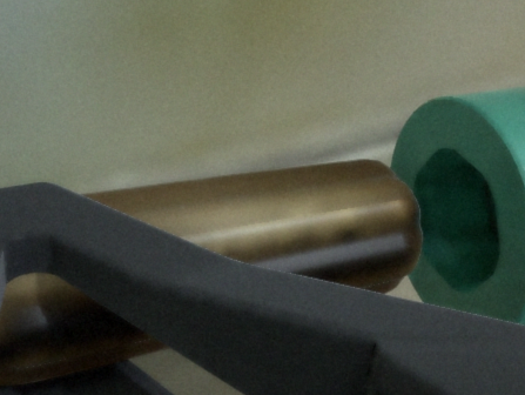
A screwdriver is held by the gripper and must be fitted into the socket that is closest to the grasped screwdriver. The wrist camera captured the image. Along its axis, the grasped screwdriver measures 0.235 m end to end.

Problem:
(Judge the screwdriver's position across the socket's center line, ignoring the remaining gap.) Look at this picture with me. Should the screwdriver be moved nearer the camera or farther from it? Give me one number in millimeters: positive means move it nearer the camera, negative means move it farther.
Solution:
+2 mm

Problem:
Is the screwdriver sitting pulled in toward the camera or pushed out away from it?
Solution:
Pushed out away from the camera, 2 mm.

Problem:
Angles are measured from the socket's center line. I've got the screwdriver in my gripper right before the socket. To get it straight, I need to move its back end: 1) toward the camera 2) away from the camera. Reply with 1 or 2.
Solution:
1

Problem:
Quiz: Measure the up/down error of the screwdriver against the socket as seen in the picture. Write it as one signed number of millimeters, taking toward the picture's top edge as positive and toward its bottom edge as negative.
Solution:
+2 mm

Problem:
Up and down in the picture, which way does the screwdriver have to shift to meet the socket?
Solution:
Down

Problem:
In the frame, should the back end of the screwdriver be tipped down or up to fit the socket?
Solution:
down

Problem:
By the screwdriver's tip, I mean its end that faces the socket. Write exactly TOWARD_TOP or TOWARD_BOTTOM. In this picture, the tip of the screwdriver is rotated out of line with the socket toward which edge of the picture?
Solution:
TOWARD_BOTTOM
